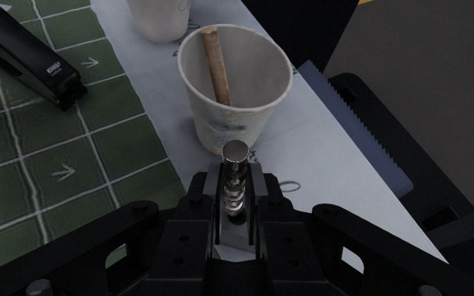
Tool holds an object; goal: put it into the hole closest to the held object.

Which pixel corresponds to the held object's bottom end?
(233, 210)
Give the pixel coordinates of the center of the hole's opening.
(237, 215)
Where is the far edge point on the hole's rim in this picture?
(241, 206)
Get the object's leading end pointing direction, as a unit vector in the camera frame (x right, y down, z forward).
[-0.02, 0.49, 0.87]
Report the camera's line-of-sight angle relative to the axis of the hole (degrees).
19
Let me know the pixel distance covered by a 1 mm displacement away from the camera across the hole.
1.5
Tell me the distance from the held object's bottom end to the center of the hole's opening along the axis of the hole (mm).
2.5
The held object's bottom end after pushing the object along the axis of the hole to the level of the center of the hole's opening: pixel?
(232, 211)
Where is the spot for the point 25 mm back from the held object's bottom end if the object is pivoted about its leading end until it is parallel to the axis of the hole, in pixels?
(238, 196)
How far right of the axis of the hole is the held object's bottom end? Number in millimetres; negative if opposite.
-3.8
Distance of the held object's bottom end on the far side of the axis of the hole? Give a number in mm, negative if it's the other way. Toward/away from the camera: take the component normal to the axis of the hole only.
0.9
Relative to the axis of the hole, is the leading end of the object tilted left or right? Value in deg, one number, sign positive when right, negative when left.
5
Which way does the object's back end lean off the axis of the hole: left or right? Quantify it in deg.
5 degrees left
